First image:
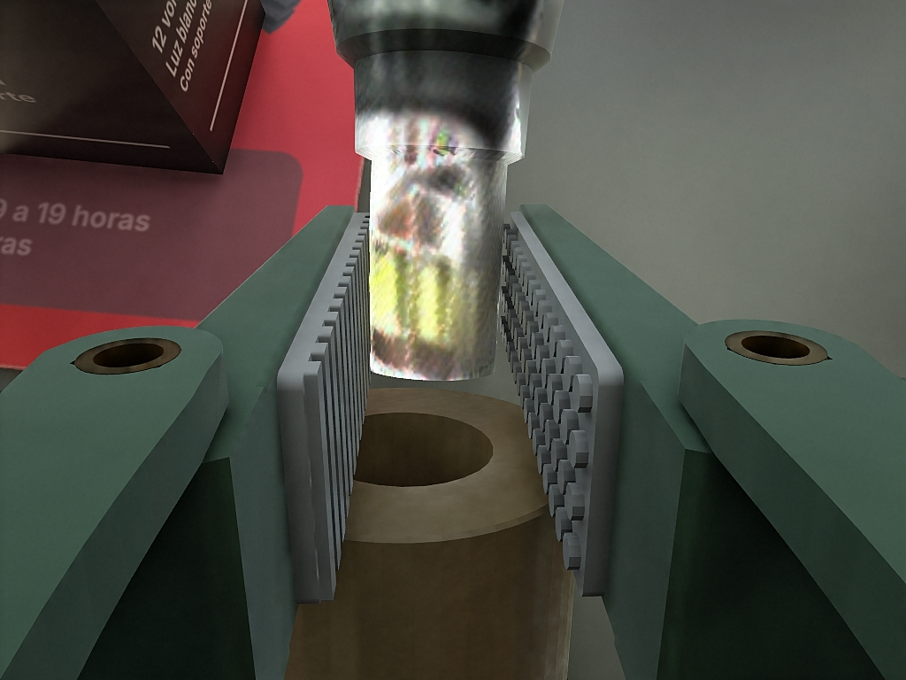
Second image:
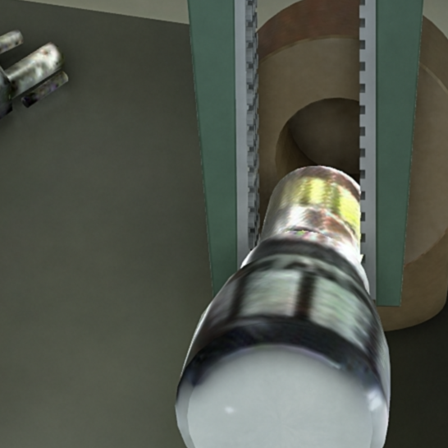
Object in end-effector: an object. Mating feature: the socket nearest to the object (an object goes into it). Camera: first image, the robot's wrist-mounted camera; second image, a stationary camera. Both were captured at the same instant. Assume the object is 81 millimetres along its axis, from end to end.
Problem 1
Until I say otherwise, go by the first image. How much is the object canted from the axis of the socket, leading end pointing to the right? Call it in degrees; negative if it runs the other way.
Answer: -1
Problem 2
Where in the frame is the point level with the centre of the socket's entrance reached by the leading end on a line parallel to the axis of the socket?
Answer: (429, 426)
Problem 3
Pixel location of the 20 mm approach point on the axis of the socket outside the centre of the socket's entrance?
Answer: (405, 315)
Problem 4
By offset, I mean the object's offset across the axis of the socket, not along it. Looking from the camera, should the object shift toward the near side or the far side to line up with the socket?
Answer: Near side
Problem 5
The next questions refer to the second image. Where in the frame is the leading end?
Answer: (318, 211)
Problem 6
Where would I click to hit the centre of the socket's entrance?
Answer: (339, 161)
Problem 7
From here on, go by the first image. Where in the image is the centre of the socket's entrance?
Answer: (404, 445)
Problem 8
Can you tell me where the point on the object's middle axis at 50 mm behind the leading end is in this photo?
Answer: (443, 34)
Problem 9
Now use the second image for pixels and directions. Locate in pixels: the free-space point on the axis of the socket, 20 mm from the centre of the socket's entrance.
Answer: (333, 192)
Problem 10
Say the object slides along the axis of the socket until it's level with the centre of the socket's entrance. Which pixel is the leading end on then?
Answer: (321, 195)
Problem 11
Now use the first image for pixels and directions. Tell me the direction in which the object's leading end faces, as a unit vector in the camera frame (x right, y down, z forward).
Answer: [-0.04, 0.99, 0.13]
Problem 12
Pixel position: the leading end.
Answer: (430, 368)
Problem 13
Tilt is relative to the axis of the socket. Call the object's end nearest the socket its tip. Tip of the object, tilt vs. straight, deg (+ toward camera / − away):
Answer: 8°
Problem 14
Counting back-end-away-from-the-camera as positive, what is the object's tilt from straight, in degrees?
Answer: 8 degrees
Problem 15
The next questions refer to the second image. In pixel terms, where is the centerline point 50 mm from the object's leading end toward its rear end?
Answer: (295, 335)
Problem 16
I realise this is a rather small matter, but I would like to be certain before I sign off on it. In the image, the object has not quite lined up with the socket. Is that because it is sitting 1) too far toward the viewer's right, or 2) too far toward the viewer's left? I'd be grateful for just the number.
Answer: 2
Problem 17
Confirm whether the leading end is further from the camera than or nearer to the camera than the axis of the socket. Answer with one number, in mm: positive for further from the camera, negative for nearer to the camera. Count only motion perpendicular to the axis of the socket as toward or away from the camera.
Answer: 8.1
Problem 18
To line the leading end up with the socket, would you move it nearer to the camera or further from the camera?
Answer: nearer
